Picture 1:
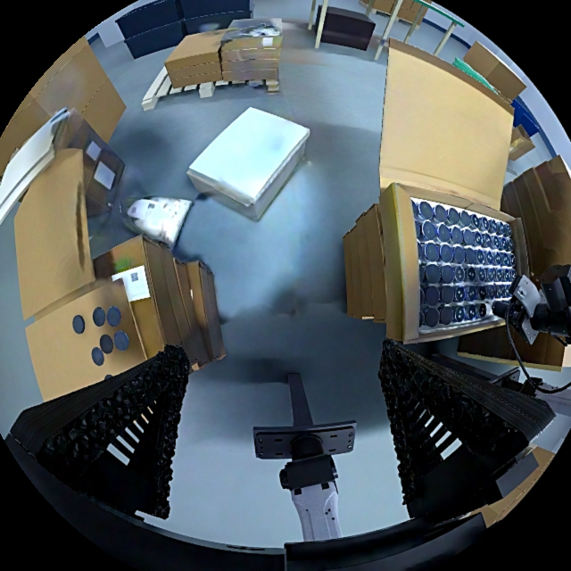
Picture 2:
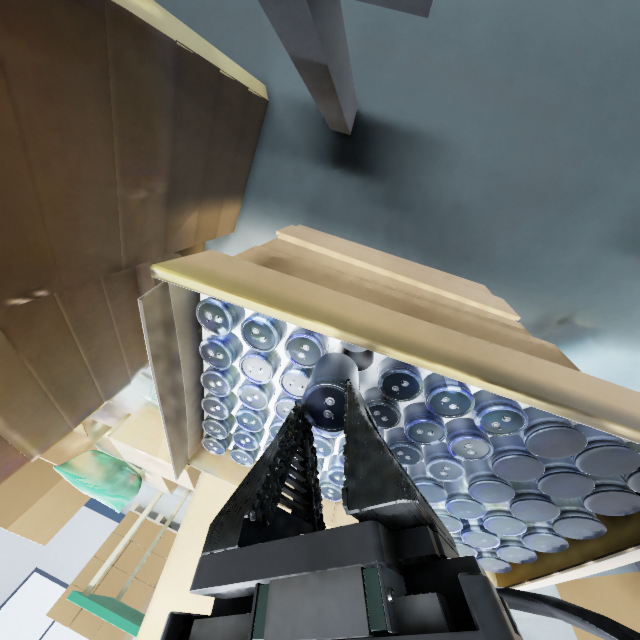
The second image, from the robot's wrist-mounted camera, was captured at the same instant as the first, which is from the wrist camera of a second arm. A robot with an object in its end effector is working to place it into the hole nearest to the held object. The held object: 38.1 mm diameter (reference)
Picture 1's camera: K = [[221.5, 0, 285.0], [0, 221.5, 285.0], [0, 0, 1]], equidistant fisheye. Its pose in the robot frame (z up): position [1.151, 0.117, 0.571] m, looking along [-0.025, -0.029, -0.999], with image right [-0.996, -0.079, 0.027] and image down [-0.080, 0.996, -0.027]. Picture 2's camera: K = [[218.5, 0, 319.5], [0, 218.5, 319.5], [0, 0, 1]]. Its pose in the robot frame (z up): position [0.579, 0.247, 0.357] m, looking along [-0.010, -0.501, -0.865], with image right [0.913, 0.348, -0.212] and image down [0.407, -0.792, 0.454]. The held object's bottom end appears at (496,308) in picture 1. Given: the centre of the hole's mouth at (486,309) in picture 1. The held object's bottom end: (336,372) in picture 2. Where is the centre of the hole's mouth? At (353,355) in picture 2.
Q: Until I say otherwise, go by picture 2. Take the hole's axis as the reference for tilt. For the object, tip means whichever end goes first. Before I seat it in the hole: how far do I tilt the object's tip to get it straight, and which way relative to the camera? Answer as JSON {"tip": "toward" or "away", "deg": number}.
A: {"tip": "toward", "deg": 13}

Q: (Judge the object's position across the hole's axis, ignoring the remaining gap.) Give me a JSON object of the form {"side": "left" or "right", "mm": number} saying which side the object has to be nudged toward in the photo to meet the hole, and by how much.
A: {"side": "right", "mm": 13.1}

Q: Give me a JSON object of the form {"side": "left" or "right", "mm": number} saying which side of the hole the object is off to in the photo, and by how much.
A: {"side": "left", "mm": 13.1}
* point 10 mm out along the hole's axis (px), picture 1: (489,309)
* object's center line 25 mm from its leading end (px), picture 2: (332,387)
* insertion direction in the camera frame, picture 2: [0.21, -0.45, 0.87]
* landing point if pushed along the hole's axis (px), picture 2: (340,353)
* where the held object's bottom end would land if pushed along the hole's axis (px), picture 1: (489,307)

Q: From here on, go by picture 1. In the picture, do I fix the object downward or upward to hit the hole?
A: Fix it downward in the picture.

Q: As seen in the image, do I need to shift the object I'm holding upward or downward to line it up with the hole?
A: downward
